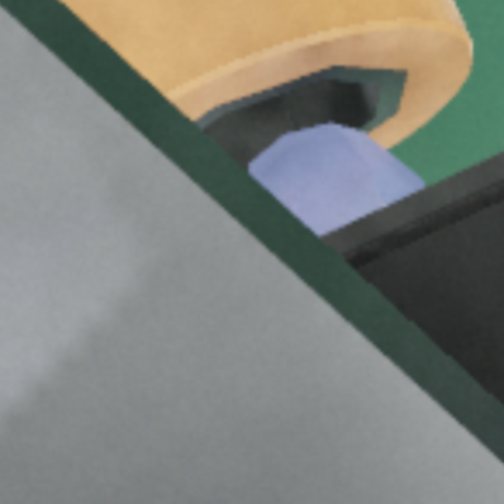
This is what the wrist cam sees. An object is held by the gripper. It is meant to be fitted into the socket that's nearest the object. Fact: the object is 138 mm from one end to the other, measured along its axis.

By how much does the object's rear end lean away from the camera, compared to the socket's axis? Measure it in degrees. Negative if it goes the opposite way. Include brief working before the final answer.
If it were straight, the object would be seen about 73° from end-on
It's seen about 59° from end-on
Its rear end leans 73 - 59 = 14° closer to the camera, so its leading end points farther from the camera
So: -14
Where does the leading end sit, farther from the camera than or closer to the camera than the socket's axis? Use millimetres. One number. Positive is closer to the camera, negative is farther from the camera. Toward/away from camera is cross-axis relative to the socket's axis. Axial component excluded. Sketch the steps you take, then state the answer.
Leading end at [308, 160], socket at [269, 139]
Gap along the axis ≈ 2.3 mm
Pushed straight in, it lands at [298, 134]
Its miss has a component of 6.7 px farther from the camera
Scale that way ≈ 3.95 px/mm
Offset = 6.7 / 3.95 = 1.7 mm
So: -1.7
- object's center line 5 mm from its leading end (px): [326, 214]
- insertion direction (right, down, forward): [-0.38, -0.83, 0.41]
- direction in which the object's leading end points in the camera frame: [-0.31, -0.72, 0.61]
